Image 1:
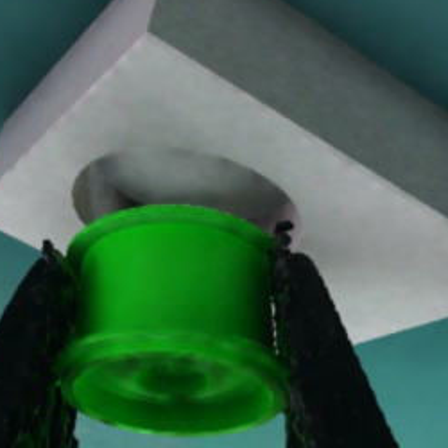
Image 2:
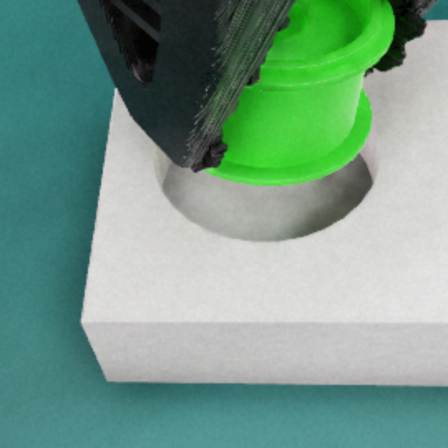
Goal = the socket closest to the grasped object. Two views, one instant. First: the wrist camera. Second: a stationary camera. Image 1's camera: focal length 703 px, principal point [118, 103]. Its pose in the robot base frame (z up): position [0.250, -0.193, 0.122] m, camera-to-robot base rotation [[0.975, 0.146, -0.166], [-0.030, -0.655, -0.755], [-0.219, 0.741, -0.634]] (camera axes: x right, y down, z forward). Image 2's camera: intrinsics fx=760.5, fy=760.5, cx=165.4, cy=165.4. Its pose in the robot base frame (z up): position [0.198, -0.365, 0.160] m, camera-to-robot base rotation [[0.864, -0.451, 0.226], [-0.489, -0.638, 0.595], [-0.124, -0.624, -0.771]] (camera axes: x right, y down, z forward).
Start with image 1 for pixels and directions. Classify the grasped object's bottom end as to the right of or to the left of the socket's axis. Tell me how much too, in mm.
0.1 mm left
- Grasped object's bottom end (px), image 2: [261, 115]
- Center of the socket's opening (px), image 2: [264, 147]
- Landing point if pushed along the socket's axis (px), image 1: [182, 218]
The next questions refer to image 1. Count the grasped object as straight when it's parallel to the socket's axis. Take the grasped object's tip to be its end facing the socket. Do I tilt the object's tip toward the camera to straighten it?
Yes.
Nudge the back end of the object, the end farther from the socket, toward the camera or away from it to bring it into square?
Away from it
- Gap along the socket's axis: 7.8 mm
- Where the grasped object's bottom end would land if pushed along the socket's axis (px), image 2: [262, 146]
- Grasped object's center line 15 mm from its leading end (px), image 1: [172, 351]
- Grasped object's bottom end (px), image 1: [174, 259]
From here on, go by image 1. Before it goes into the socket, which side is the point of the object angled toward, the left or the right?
It's angled toward the left.
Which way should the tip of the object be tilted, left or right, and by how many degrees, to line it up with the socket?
Right, 8 degrees
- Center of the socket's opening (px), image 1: [183, 218]
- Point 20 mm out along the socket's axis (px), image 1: [161, 333]
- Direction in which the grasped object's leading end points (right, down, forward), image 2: [0.01, 0.70, 0.71]
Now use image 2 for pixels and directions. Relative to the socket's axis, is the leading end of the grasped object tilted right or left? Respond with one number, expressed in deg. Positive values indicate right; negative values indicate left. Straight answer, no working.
-6
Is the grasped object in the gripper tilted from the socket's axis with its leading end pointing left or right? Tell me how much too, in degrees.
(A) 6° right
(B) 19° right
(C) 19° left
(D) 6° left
D
